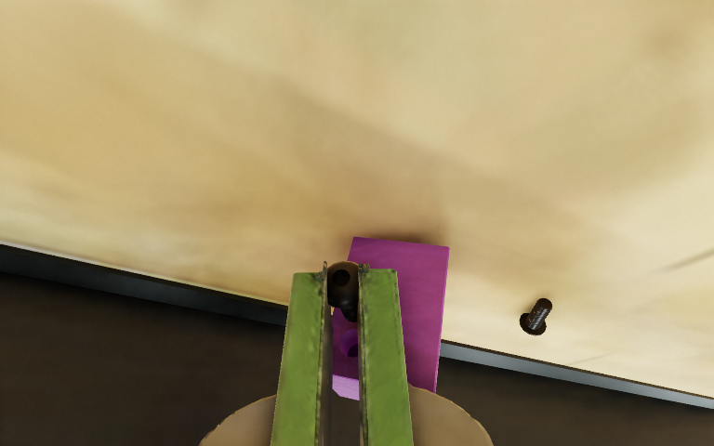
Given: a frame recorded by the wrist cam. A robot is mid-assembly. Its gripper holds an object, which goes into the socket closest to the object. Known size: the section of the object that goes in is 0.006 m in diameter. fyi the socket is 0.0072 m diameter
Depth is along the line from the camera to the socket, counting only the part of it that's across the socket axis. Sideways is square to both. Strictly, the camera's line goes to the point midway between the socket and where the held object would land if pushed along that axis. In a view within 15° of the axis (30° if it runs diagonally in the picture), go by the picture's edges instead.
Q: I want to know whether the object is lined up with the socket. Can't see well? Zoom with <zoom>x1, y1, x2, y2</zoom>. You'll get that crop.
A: <zoom>260, 260, 410, 410</zoom>
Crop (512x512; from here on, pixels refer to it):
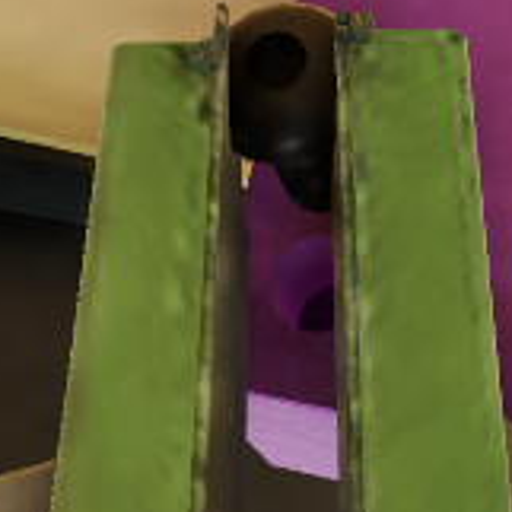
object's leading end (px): (324, 178)
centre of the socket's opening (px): (316, 282)
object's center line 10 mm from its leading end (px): (301, 123)
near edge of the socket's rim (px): (336, 327)
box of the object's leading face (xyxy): [285, 139, 364, 218]
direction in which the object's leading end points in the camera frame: [0.15, 0.56, 0.81]
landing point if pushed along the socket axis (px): (336, 207)

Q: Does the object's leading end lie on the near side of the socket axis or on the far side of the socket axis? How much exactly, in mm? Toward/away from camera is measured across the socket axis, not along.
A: 5 mm to the far side

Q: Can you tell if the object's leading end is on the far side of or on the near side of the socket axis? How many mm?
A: 5 mm to the far side
